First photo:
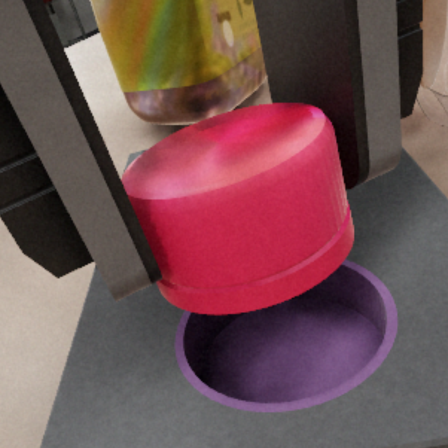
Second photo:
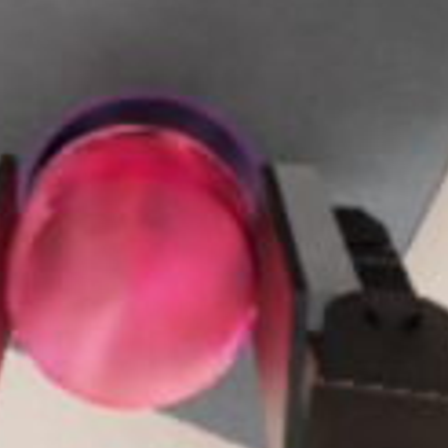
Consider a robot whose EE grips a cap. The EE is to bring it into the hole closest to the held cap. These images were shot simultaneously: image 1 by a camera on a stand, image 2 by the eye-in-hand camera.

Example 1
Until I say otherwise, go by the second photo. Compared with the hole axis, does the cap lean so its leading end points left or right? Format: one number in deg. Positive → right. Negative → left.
1
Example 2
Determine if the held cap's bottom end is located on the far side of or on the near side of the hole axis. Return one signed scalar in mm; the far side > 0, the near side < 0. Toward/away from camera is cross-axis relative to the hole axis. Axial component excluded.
-2.0
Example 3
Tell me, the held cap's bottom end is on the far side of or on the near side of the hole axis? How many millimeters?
near side, 2.0 mm
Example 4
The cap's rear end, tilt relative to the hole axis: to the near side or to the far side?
near side
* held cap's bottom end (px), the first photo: (251,248)
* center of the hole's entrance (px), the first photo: (279,319)
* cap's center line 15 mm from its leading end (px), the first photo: (222,156)
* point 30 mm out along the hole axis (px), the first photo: (236,149)
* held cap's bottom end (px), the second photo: (135,241)
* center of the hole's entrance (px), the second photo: (142,214)
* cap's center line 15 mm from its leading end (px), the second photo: (131,288)
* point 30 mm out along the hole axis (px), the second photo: (139,317)
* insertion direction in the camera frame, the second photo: [0.03, -0.17, 0.99]
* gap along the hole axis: 13.7 mm
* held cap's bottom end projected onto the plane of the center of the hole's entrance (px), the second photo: (136,200)
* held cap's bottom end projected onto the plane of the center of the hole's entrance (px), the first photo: (268,315)
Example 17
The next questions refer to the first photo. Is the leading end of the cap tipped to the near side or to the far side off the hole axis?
near side
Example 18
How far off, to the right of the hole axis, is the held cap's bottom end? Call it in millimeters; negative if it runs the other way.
-1.4
